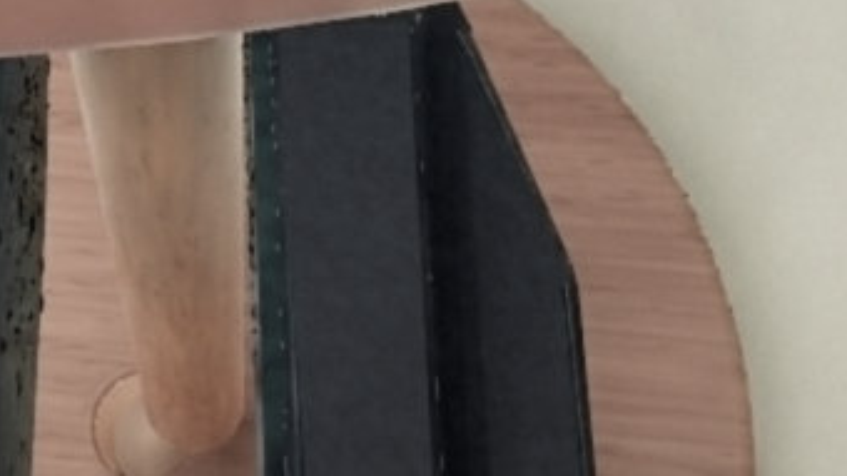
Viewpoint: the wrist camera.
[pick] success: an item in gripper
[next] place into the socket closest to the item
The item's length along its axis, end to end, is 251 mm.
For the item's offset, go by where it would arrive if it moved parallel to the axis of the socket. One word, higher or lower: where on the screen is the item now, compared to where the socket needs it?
higher

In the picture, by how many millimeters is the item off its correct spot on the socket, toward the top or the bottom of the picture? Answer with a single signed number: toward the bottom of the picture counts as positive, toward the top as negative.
-1.1 mm

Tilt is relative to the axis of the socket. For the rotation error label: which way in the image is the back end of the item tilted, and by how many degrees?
Right, 12°

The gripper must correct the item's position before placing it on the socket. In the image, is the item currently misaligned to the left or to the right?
To the right

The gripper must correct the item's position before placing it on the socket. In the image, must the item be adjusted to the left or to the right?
To the left
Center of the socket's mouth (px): [142, 424]
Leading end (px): [194, 402]
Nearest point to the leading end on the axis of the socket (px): [130, 414]
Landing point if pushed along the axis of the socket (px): [205, 411]
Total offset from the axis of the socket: 8.1 mm
